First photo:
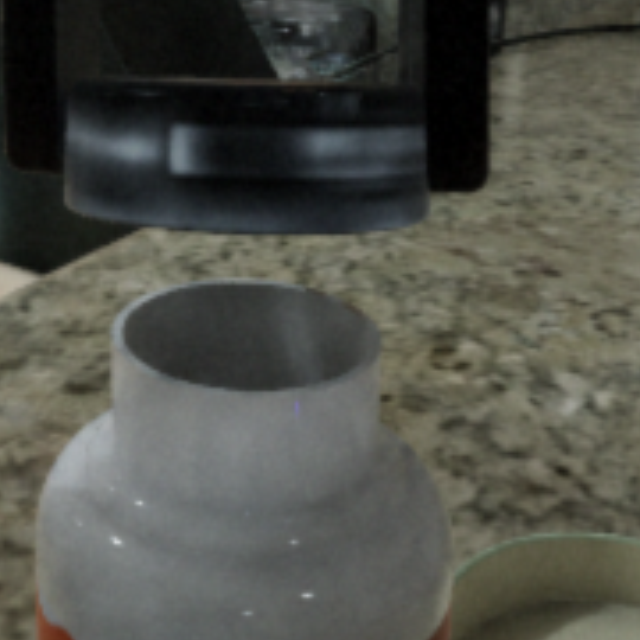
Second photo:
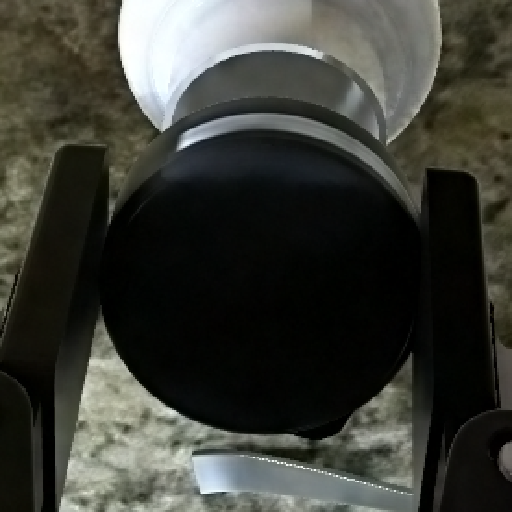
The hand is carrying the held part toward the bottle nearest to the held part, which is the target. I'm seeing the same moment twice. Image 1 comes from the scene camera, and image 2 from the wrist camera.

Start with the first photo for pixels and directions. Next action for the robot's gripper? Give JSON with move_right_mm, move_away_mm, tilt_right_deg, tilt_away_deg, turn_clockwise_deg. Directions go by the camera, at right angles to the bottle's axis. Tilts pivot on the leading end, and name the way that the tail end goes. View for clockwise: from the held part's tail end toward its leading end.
{"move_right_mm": 0.5, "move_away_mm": 3.6, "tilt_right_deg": 0, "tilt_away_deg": -12, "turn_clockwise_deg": 0}
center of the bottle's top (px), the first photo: (245, 331)
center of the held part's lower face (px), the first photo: (244, 209)
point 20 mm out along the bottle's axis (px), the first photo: (248, 168)
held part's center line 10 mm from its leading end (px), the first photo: (246, 119)
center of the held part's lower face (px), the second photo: (266, 238)
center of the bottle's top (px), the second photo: (274, 137)
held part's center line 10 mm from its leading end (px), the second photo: (264, 279)
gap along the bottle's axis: 16 mm
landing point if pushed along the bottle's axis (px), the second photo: (271, 158)
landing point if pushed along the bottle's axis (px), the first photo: (241, 344)
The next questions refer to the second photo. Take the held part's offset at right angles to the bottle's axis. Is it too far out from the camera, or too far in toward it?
Too far out from the camera, 4 mm.
